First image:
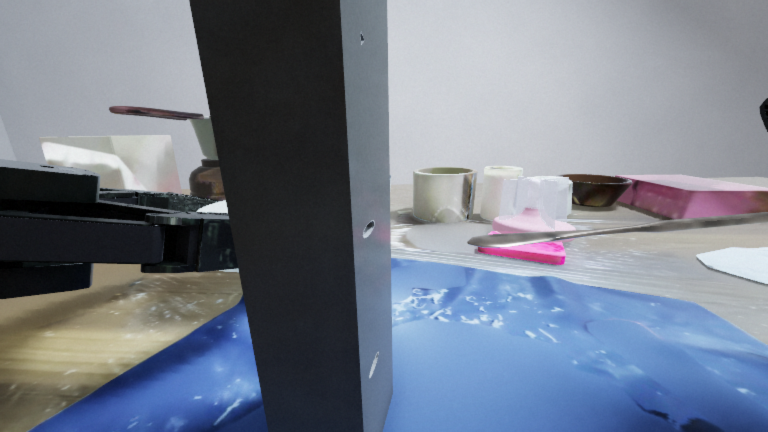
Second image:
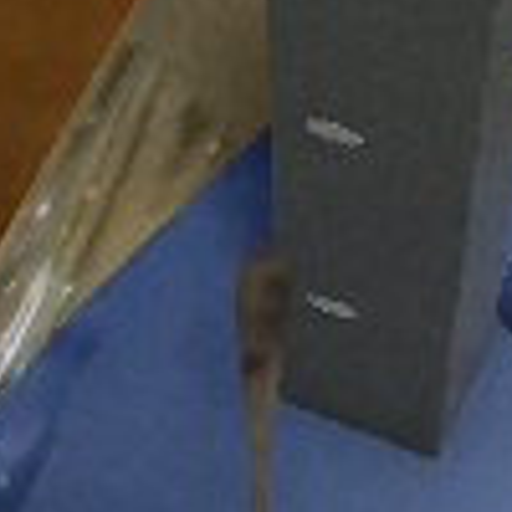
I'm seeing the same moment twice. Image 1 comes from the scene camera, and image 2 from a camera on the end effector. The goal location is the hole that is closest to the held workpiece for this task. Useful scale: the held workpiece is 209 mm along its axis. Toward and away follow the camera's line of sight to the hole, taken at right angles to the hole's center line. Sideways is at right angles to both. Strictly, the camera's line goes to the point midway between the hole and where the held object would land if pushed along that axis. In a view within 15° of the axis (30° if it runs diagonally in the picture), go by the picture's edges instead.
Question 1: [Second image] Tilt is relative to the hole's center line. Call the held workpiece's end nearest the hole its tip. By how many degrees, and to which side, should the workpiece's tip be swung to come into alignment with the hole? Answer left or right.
25 degrees, right
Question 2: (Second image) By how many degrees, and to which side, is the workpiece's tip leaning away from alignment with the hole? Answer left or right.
25 degrees, left
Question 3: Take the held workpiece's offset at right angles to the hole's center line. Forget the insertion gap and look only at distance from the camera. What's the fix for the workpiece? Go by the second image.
Move it toward the camera.
